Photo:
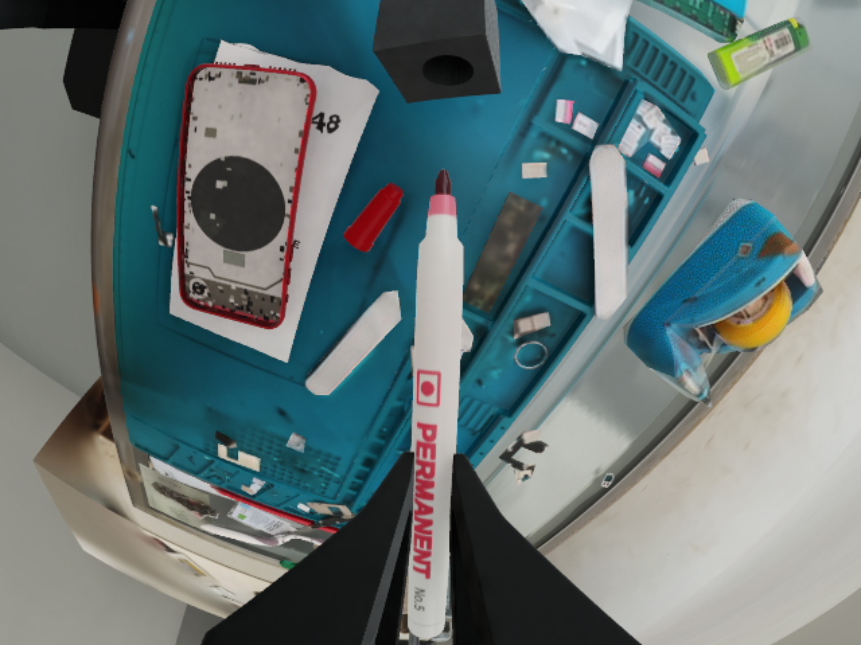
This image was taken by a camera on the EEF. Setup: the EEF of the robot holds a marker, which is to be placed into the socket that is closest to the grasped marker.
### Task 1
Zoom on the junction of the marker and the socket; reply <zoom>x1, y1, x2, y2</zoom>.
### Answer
<zoom>300, 0, 620, 320</zoom>
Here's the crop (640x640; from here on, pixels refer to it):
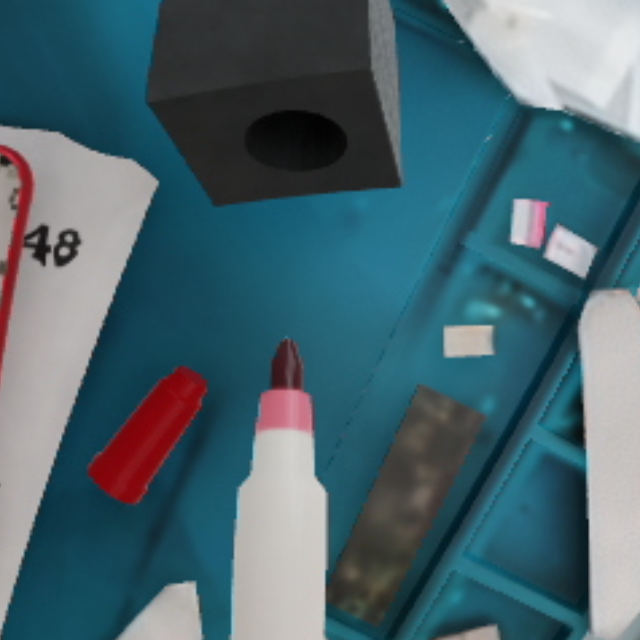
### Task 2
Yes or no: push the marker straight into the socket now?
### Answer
No. Tilt the marker's tail end 4 degrees nearer to the camera, pivoting on its leading end. Then guide it straight in.
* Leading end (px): [287, 338]
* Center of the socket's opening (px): [295, 142]
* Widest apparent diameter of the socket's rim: 105 px
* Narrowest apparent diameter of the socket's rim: 61 px
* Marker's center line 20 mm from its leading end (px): [282, 479]
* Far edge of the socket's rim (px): [294, 171]
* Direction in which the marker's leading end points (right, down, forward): [0.04, -1.00, -0.02]
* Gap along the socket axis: 35.0 mm
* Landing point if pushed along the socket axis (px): [294, 141]
